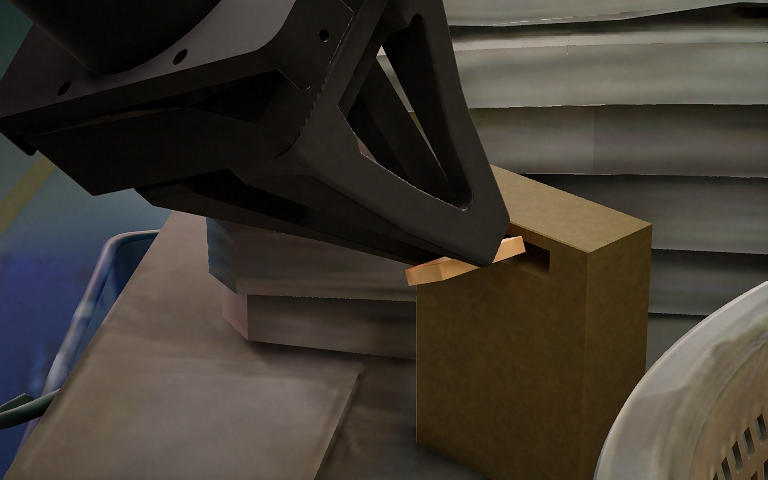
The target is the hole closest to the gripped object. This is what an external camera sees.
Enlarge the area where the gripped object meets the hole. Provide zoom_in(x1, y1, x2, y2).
zoom_in(340, 160, 560, 380)
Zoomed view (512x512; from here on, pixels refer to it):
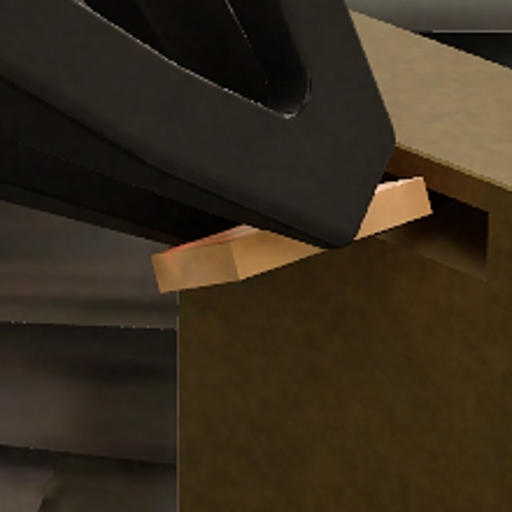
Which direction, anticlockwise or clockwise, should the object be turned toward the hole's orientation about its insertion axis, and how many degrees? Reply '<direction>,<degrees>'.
clockwise,25
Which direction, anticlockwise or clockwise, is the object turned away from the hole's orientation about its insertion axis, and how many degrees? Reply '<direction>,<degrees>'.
anticlockwise,25
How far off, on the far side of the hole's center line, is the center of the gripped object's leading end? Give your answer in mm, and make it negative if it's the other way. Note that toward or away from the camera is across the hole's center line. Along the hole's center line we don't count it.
1.4
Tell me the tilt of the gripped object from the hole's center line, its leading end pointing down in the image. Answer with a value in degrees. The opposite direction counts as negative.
3
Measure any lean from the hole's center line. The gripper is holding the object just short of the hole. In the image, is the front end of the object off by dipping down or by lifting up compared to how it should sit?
down
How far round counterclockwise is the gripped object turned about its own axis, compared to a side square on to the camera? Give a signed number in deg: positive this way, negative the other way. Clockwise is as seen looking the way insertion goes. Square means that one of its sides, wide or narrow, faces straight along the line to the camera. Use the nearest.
-7
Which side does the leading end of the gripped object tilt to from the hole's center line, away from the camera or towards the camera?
Away
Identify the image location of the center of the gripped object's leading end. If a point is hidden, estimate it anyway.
[387, 201]
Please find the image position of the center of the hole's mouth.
[431, 224]
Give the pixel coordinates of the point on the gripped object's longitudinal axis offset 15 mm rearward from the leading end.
[287, 236]
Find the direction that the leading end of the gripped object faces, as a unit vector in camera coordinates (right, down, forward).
[0.70, -0.22, 0.68]
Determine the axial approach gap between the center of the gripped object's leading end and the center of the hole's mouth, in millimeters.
3.0
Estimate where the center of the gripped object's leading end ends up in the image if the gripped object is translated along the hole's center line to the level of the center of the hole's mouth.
[407, 193]
